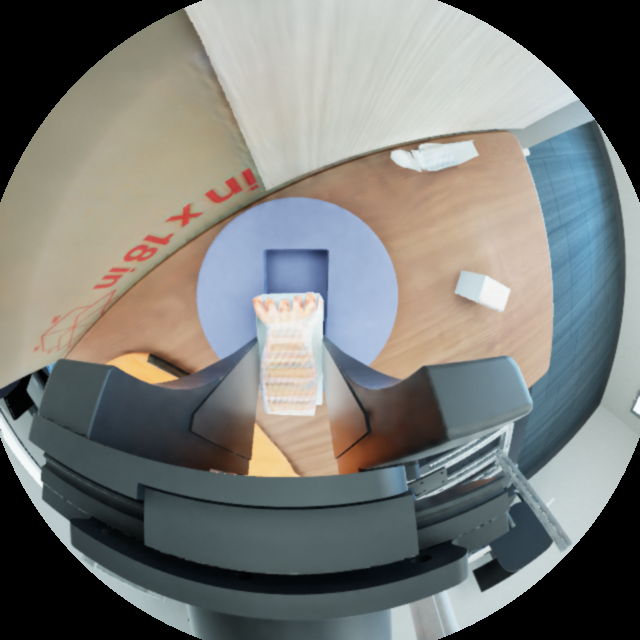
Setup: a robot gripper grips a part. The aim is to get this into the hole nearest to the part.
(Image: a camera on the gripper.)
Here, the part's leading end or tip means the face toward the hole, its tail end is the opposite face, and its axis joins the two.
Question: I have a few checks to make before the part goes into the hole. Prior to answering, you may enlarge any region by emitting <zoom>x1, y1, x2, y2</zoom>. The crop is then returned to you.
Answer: <zoom>160, 240, 420, 500</zoom>
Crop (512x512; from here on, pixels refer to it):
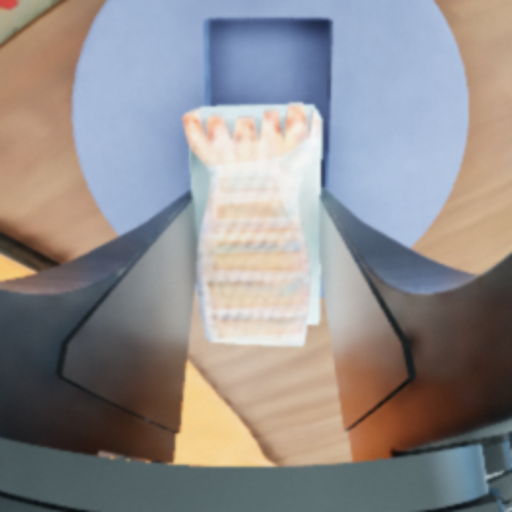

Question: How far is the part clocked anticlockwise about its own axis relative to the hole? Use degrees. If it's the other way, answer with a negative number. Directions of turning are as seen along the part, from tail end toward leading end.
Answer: 1

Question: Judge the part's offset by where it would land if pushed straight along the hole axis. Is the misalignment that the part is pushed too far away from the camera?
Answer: Yes

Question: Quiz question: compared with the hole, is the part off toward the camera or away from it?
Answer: Away from it
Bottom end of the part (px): (259, 205)
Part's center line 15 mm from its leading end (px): (258, 223)
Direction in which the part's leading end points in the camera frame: [-0.08, -0.25, 0.96]

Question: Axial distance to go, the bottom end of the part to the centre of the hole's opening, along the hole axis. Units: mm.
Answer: Can't tell exactly when looking along the axis: roughly 0 to 7 mm. A look from the side would help.
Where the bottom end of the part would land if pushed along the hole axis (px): (260, 202)
